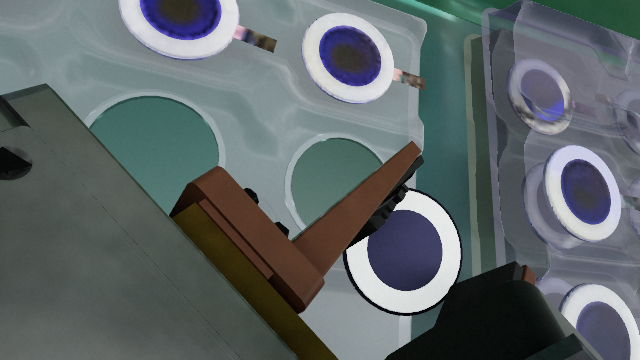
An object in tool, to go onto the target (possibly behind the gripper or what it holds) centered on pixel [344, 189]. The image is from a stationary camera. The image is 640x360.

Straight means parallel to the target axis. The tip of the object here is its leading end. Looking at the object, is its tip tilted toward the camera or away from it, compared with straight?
away

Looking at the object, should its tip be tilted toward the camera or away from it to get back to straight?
toward

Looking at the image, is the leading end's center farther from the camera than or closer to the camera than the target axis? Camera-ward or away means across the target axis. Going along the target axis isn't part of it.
Farther

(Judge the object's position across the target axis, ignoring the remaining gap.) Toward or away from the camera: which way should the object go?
Toward the camera

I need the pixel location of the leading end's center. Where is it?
(402, 249)

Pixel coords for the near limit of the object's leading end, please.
(345, 270)

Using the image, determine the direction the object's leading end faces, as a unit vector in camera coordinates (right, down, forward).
[-0.19, 0.18, 0.97]

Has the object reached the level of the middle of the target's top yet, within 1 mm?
No

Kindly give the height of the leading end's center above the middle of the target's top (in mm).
14.8 mm

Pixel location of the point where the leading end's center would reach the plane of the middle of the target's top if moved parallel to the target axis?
(382, 252)

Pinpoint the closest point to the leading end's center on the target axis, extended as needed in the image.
(360, 179)
